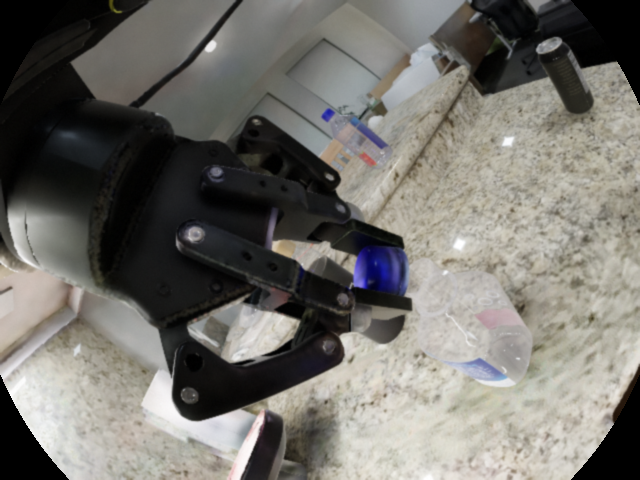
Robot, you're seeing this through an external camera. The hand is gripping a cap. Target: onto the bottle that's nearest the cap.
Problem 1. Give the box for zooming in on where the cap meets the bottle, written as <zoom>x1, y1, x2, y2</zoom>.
<zoom>330, 220, 450, 340</zoom>
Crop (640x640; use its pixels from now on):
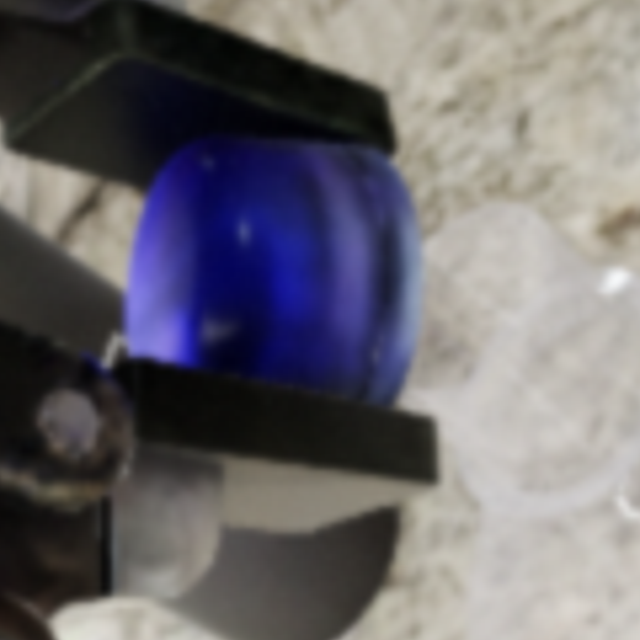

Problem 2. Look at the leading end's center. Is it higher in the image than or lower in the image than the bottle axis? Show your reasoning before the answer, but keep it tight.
Leading end at (350, 297), bottle at (459, 301)
Gap along the axis ≈ 12.8 mm
Pushed straight on, it lands at (426, 357)
Its miss has a component of 64.3 px down in the image
Scale that way ≈ 9.37 px/mm
Offset = 64.3 / 9.37 = 6.9 mm
Answer: lower

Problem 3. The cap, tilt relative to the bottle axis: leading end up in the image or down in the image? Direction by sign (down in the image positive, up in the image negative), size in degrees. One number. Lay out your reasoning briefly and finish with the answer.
Leading end at (350, 297)
20 mm back along its center line: (166, 283)
If it were straight, that would be at (212, 192)
The difference has a component of 101.5 px down in the image
At about 10.44 px/mm, that's 101.5 / 10.44 = 9.7 mm
Its tail end leans asin(9.7 / 20) = 29° that way, so its leading end points up in the image
Answer: -29
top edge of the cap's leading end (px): (382, 152)
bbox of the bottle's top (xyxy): [371, 201, 554, 407]
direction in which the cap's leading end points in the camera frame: [0.98, 0.11, 0.14]
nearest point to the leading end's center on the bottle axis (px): (385, 239)
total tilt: 29°
